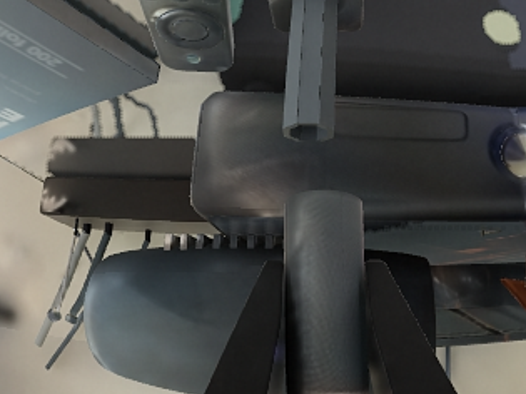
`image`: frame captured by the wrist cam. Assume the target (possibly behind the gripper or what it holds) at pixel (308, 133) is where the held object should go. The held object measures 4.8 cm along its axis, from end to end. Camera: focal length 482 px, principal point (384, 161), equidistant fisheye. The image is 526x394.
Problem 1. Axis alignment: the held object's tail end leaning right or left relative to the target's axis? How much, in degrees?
1° right
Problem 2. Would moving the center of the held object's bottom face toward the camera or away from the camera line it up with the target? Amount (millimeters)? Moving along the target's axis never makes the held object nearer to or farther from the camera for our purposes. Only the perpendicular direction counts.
3.5 mm away
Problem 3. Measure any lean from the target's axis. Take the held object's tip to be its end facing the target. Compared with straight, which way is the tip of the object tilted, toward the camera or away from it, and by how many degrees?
Away from the camera, 8°
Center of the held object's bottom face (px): (323, 205)
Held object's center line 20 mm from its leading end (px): (324, 295)
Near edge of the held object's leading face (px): (324, 189)
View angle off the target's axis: 68°
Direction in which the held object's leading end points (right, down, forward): [-0.06, -0.90, 0.44]
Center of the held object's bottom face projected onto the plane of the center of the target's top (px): (324, 127)
